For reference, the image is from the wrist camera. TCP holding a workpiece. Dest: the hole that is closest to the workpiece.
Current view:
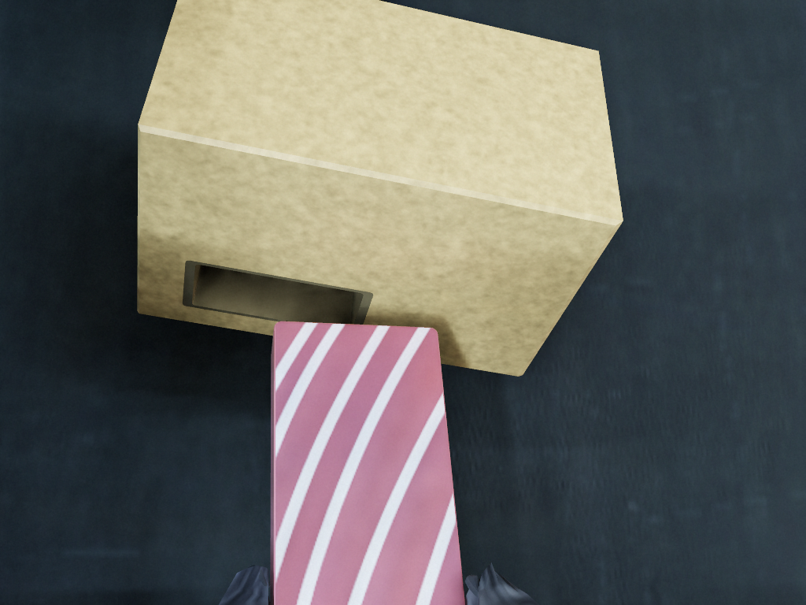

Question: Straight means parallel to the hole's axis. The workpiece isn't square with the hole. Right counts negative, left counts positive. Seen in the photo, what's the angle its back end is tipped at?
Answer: -7°
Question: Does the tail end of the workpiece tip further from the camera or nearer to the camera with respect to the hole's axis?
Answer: further
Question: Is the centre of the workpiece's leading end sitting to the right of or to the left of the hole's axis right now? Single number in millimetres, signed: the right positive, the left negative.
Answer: 12.7
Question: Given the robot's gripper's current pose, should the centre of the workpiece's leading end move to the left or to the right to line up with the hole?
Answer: left
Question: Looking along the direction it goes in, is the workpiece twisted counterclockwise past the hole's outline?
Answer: Yes.
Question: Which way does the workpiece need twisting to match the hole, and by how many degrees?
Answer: Clockwise, 4°
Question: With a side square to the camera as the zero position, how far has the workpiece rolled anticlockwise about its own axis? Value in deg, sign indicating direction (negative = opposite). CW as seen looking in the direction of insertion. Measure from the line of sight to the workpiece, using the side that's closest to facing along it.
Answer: -9
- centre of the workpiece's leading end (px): (353, 337)
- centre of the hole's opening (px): (276, 299)
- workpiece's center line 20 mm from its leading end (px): (359, 456)
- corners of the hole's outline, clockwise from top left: (195, 263), (364, 293), (351, 331), (191, 304)
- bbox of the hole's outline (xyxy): [191, 263, 364, 331]
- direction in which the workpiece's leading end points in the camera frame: [-0.07, -0.84, 0.54]
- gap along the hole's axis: 6.8 mm
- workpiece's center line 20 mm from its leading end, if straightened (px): (343, 452)
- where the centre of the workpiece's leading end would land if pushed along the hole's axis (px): (356, 302)
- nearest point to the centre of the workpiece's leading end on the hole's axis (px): (271, 334)
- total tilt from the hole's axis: 8°
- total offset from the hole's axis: 12.9 mm
